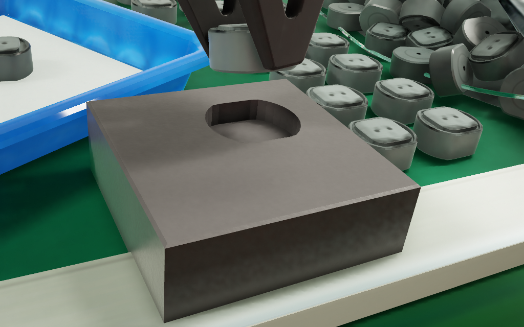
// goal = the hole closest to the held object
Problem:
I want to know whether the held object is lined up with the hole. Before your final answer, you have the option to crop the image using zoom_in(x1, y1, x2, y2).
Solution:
zoom_in(170, 0, 350, 180)
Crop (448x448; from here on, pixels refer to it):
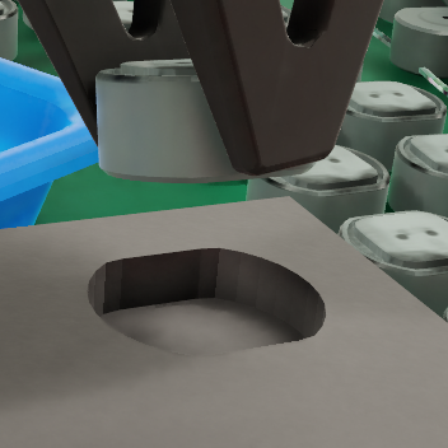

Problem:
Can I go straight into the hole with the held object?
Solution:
Not yet. Tilt the held object's rear end 7 degrees right and 15 degrees closer to the camera, pivoting on its leading end. Then push it straight in.

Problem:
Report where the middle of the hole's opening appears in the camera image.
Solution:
[207, 297]

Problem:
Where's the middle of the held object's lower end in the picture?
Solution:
[208, 171]

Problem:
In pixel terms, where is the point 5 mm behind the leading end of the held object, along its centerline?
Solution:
[207, 132]

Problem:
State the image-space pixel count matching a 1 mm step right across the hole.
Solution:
7.3

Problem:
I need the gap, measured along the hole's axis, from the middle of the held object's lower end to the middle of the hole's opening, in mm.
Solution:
19 mm

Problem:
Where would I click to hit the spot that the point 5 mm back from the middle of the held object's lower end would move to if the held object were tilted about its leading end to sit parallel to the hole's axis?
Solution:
[211, 135]

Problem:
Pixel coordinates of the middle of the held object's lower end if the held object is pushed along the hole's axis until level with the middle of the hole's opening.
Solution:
[195, 301]
